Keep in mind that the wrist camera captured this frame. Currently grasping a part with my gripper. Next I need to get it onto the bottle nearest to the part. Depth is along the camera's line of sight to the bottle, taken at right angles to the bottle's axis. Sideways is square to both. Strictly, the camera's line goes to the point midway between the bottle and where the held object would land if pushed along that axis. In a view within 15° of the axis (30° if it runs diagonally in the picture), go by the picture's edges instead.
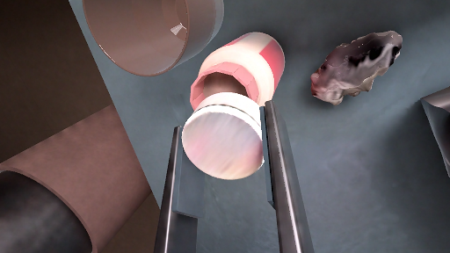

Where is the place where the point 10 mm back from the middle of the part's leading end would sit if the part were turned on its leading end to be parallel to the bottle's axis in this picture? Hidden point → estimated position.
(224, 136)

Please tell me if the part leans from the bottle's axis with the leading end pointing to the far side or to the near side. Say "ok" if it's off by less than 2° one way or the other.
ok

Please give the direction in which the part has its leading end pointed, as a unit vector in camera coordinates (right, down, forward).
[0.23, -0.52, 0.82]

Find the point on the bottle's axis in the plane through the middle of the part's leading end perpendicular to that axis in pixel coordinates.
(218, 104)

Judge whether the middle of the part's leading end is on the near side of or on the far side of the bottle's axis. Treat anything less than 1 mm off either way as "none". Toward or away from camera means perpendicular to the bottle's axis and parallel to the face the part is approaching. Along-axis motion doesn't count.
far side

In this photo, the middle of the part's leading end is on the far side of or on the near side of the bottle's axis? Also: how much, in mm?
6.6 mm to the far side

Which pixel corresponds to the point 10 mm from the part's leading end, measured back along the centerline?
(226, 137)

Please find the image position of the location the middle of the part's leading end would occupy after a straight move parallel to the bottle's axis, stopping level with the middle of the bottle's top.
(232, 124)

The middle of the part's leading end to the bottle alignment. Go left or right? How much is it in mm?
12.4 mm left

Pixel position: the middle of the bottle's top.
(220, 102)

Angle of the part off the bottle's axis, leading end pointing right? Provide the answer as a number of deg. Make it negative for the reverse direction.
-6

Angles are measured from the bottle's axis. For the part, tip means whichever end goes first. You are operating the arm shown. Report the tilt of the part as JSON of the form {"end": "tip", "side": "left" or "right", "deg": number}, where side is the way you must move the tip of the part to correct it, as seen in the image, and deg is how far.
{"end": "tip", "side": "right", "deg": 6}
